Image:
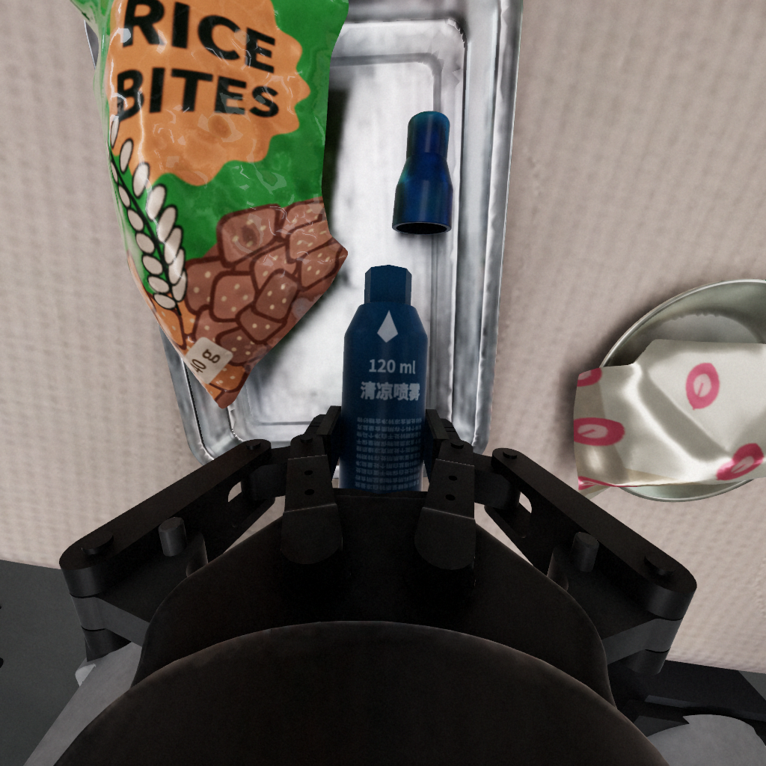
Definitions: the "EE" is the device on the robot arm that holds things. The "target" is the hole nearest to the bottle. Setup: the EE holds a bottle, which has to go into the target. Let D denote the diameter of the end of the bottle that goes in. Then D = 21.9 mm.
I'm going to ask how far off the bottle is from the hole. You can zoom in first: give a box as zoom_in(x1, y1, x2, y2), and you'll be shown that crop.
zoom_in(210, 130, 520, 440)
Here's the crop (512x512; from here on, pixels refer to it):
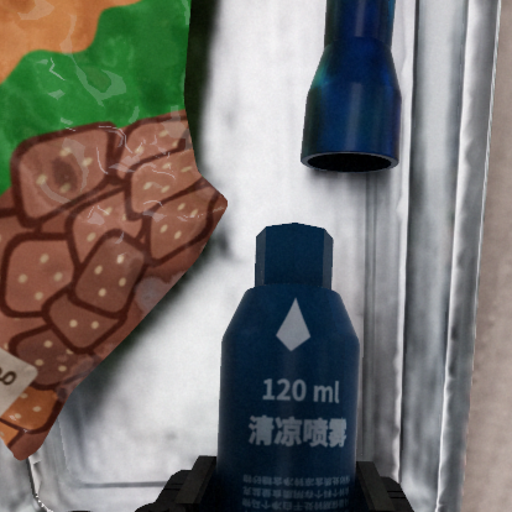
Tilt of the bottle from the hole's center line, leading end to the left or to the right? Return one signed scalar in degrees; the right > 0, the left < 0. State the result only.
-1
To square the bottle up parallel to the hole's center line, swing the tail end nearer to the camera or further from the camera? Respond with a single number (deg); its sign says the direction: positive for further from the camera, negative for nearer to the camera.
+16
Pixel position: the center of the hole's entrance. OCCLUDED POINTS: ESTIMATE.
(349, 163)
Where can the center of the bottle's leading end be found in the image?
(294, 237)
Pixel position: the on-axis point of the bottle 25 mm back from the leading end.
(291, 319)
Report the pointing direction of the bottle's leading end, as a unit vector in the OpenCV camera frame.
[0.04, -1.00, -0.01]
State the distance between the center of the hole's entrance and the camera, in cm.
16.4 cm
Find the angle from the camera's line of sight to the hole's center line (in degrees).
79
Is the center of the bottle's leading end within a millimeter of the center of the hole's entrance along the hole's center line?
no
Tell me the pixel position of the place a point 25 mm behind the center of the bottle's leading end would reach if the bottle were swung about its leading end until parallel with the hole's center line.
(290, 320)
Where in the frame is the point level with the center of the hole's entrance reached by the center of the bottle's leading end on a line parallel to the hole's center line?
(298, 158)
